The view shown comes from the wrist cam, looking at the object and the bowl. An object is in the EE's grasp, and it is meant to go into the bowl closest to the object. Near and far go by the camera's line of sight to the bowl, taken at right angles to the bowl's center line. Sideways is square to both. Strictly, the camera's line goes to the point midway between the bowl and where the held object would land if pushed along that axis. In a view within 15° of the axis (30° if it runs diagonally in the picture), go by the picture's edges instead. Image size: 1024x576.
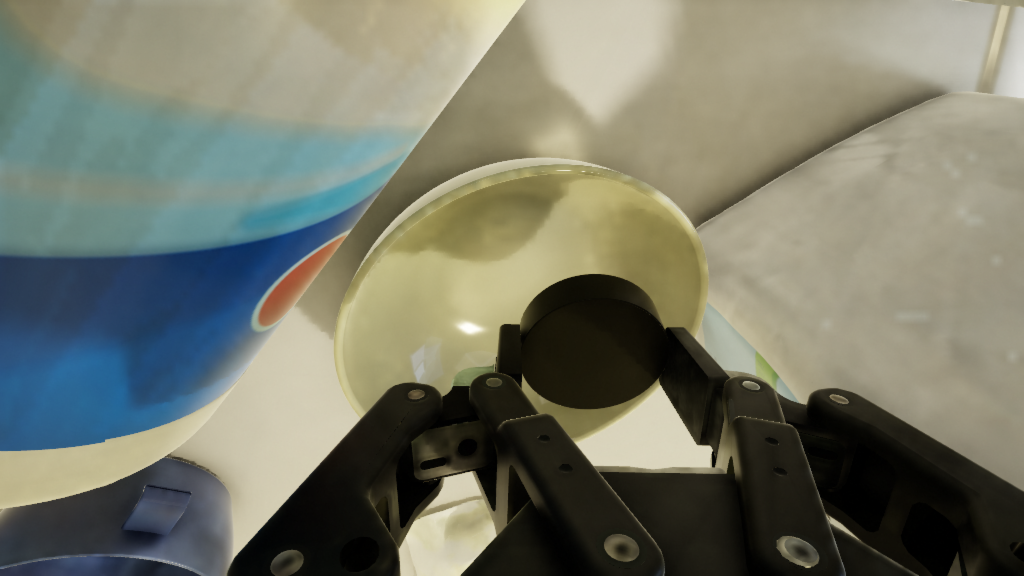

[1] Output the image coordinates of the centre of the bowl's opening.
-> [533, 346]
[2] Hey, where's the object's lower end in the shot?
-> [588, 331]
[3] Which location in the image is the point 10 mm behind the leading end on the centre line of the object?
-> [592, 350]
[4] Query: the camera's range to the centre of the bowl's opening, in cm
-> 18.3 cm
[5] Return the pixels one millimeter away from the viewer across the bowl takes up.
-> 1.9
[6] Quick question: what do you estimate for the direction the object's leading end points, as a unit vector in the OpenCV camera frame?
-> [0.00, -0.57, 0.82]
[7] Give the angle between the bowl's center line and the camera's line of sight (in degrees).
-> 46
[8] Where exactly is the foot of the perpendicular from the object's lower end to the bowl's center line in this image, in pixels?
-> [540, 363]
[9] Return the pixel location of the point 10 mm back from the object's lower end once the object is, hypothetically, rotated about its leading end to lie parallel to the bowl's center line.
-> [599, 351]
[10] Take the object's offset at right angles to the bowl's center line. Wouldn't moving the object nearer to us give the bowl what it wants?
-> No
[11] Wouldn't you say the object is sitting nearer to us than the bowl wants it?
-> Yes
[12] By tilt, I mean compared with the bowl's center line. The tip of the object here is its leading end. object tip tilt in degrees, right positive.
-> 12
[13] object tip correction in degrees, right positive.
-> -12
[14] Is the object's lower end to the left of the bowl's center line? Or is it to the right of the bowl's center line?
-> right
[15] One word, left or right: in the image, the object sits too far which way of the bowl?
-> right
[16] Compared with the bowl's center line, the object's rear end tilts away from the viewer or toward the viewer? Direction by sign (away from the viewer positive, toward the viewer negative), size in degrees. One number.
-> -7
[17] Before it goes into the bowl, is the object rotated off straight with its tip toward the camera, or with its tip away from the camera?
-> It's rotated with its tip away from the camera.
